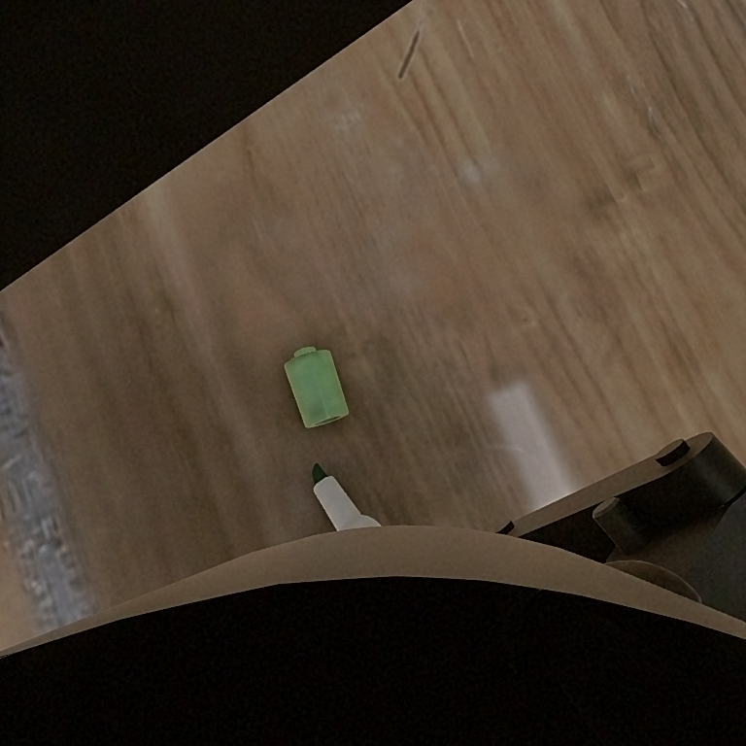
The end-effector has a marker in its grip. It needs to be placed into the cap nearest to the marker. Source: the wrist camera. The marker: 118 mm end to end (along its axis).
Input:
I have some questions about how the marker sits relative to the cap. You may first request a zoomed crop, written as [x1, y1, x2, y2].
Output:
[210, 350, 410, 550]
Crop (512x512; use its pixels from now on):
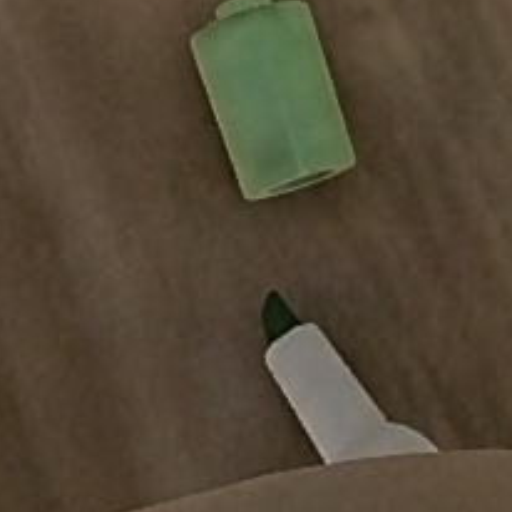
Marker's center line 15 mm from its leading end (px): [328, 388]
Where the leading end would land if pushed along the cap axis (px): [236, 203]
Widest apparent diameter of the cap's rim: 72 px
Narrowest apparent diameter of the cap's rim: 7 px

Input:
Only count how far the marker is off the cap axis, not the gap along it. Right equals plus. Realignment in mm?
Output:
9 mm

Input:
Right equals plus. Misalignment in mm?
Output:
-9 mm
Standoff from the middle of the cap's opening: 13 mm
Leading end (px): [266, 296]

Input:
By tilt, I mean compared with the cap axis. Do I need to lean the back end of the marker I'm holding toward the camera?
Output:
No.

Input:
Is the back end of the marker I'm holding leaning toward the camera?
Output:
Yes.
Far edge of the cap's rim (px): [301, 185]
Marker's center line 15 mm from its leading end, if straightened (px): [301, 405]

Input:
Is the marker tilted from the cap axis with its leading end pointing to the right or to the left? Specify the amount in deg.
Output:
15 degrees left
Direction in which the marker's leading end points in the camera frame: [-0.57, -0.73, 0.37]
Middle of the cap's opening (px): [301, 181]
